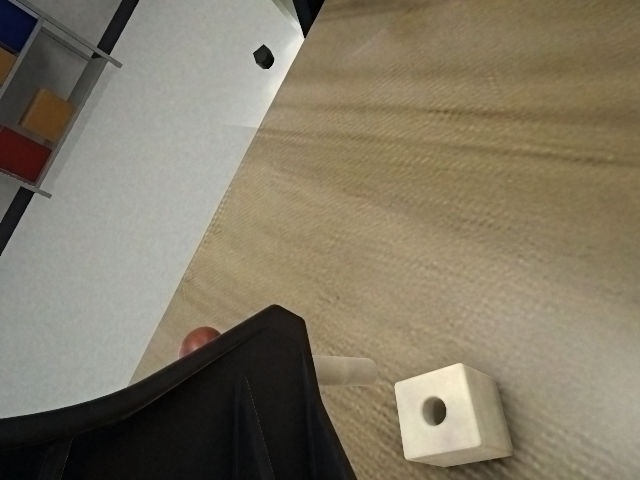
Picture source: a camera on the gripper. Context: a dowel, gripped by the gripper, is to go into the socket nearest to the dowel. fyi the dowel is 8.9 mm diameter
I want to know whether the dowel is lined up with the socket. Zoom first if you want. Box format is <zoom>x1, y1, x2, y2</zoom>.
<zoom>280, 270, 490, 480</zoom>
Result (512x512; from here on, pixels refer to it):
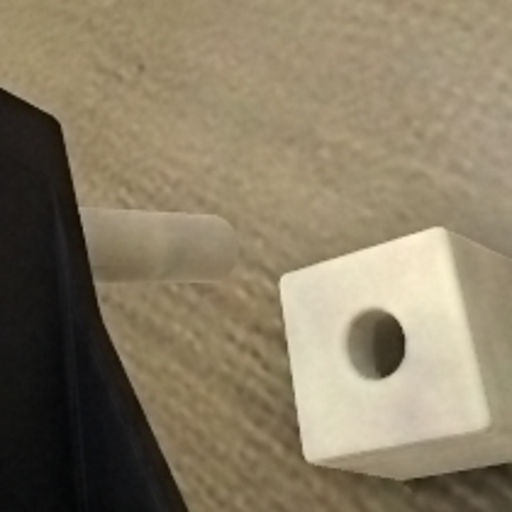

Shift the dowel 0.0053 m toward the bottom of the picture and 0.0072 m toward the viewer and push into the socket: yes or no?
No. Tilt the dowel's tail end 10° toward the top of the picture and 4° away from the viewer, pivoting on its leading end. Then make that move, and push it straight in.

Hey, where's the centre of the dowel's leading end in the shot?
(213, 248)

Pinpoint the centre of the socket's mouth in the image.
(372, 343)

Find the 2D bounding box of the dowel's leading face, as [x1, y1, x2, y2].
[186, 215, 240, 282]

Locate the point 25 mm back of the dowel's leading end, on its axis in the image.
(92, 245)

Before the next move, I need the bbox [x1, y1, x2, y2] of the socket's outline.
[342, 307, 403, 379]

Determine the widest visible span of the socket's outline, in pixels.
72 px

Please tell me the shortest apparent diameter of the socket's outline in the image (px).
61 px

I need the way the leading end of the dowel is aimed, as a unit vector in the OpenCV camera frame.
[0.65, 0.20, 0.73]

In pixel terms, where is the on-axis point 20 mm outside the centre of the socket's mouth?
(298, 319)

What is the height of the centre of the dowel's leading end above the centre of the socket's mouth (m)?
0.0332 m

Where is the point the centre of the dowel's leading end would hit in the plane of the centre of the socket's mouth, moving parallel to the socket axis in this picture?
(341, 294)

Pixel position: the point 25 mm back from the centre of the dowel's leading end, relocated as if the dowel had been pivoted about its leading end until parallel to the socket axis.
(91, 205)

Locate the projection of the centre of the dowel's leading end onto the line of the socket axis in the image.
(242, 302)

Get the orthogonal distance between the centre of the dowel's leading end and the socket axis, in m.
0.0090 m
